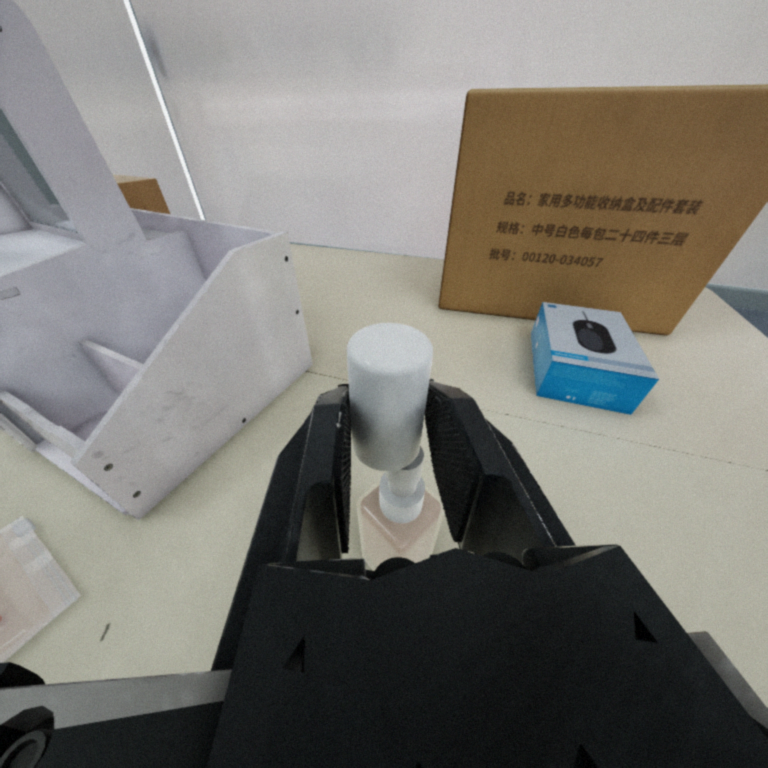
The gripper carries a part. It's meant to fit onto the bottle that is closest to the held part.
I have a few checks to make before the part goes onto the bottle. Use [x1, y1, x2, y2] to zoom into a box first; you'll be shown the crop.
[310, 320, 500, 510]
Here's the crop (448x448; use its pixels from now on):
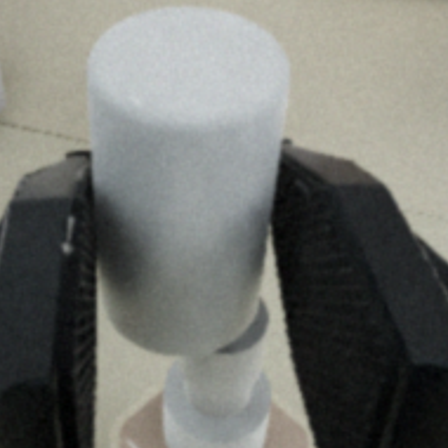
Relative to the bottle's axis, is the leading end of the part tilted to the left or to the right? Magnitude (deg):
1° left
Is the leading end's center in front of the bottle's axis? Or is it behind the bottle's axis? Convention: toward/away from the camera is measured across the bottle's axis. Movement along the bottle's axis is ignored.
in front
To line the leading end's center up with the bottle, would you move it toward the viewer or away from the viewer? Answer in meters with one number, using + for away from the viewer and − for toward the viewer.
+0.002
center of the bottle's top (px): (224, 311)
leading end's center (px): (179, 288)
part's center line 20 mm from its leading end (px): (183, 194)
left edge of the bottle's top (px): (178, 308)
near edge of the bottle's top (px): (223, 350)
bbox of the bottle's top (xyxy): [178, 275, 269, 350]
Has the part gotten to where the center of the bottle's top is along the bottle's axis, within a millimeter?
no
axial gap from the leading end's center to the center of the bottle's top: 0.007 m
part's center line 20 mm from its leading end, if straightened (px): (181, 194)
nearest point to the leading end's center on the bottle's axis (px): (226, 281)
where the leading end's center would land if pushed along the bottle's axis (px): (179, 318)
